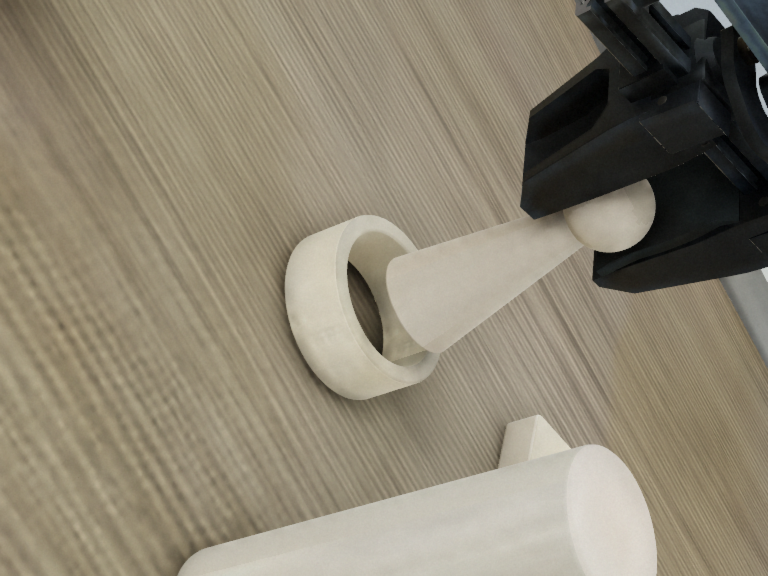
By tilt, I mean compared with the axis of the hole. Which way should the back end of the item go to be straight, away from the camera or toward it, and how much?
Toward the camera, 5 degrees.

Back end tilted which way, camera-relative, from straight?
Away from the camera.

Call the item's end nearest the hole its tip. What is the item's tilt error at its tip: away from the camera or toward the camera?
The tip is off by 5° toward the camera.

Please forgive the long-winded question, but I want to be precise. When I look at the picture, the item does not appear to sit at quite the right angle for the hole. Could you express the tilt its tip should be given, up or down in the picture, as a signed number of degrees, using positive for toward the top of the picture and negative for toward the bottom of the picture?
+7°

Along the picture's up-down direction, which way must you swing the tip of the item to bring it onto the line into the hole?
Upward

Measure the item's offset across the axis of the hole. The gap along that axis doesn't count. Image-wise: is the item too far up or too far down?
Too far down
